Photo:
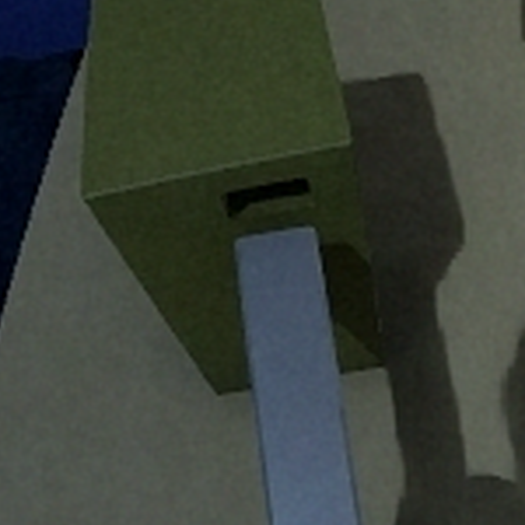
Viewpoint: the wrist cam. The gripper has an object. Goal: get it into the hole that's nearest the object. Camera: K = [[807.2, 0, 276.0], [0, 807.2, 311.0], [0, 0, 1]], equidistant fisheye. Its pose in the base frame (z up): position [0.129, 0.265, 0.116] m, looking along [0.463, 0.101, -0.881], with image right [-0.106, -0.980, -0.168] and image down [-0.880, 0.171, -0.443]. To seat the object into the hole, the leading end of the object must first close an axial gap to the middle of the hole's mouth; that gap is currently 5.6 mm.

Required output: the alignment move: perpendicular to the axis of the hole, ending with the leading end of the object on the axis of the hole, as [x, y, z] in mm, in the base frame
[0.0, 0.2, 2.8]

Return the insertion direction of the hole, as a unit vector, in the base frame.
[1.00, 0.00, 0.00]

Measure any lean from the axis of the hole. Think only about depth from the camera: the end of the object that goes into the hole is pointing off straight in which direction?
Toward the camera

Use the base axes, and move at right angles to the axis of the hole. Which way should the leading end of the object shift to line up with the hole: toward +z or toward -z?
+z

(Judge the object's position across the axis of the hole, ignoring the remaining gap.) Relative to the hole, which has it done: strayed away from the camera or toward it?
away

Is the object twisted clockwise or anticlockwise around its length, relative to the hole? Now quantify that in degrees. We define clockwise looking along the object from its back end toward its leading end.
clockwise, 3°

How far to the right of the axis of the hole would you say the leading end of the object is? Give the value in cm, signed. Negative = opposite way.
0.05
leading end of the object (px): [276, 241]
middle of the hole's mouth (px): [267, 199]
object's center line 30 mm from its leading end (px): [305, 444]
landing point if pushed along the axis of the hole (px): [272, 210]
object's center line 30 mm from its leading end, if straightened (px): [301, 439]
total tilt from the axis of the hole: 5°
